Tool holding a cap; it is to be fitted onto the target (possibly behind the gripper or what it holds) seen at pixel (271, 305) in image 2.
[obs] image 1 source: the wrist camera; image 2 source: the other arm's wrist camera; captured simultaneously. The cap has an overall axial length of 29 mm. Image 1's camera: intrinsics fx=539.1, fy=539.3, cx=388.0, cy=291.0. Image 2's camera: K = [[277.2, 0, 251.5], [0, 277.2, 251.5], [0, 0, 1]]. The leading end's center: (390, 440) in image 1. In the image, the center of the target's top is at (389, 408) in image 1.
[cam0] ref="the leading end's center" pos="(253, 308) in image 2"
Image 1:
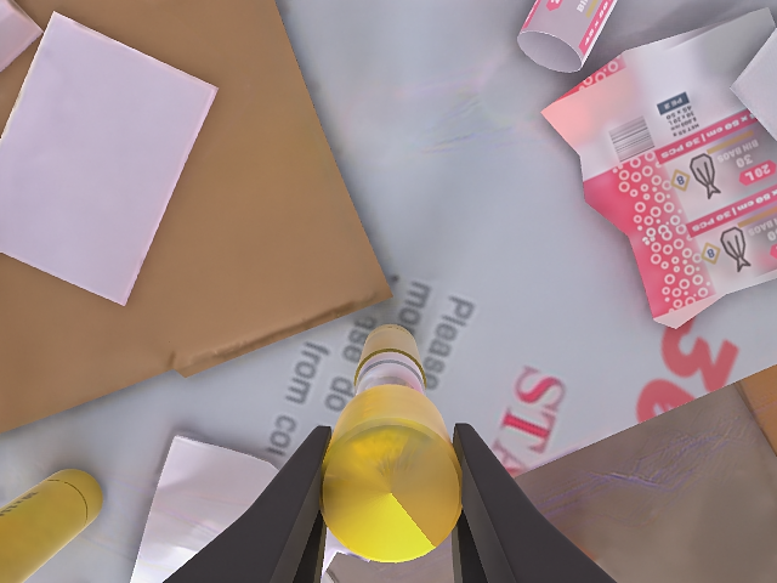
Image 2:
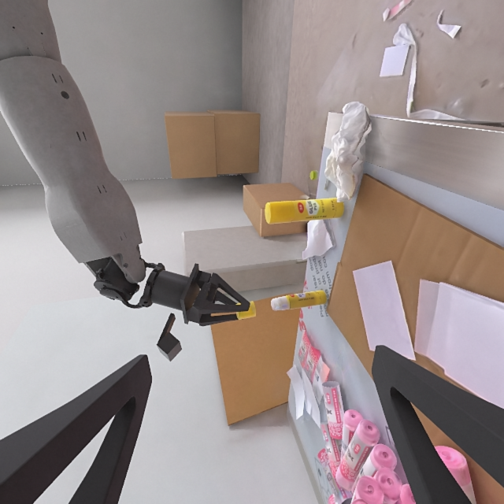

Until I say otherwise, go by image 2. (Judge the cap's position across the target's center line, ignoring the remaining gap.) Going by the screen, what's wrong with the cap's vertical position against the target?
It's low
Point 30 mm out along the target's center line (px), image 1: (389, 443)
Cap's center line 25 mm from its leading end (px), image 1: (390, 483)
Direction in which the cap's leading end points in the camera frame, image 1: [0.00, -0.03, 1.00]
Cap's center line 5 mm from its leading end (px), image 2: (251, 309)
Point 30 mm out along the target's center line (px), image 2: (254, 307)
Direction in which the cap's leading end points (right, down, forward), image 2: [0.96, -0.13, 0.23]
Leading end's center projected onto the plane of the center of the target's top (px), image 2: (272, 305)
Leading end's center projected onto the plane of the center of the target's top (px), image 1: (390, 403)

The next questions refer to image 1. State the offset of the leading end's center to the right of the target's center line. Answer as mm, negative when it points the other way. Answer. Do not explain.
0.3
